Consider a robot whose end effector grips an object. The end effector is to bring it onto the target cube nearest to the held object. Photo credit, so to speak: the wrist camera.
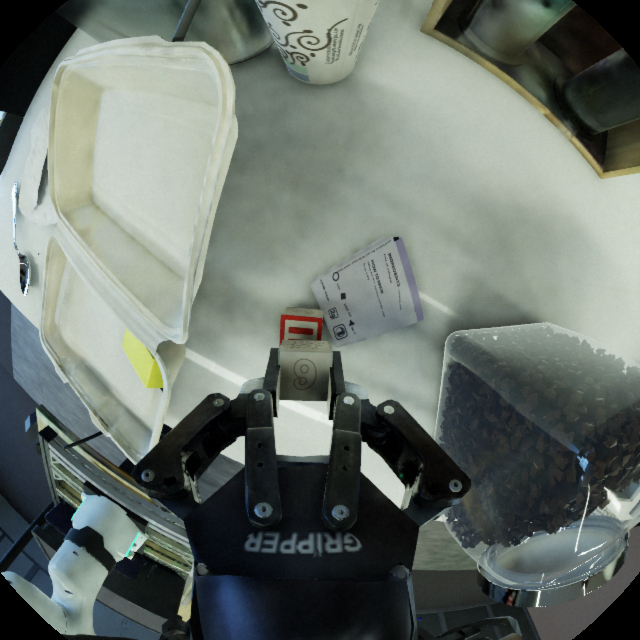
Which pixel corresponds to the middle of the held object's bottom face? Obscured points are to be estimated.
(305,362)

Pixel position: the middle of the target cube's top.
(300,337)

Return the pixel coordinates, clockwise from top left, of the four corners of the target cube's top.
(280,314), (323,317), (319,358), (278,355)

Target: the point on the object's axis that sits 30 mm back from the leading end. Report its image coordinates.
(304,377)

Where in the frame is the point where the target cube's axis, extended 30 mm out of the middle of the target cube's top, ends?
(296,351)

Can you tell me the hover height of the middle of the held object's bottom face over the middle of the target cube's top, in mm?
14.0 mm

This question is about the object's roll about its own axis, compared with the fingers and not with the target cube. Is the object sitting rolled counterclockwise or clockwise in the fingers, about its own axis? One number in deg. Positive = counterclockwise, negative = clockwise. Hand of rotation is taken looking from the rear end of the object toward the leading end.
+1

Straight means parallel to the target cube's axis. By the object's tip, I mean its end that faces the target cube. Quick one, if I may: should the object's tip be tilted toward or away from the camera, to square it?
Toward

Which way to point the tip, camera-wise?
Toward the camera.

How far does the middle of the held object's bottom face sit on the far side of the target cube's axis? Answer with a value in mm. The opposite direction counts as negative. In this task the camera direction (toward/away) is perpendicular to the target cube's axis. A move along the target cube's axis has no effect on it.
+11.7

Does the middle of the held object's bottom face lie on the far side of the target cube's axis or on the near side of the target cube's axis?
Far side

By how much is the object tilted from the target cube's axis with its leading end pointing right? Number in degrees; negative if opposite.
-2
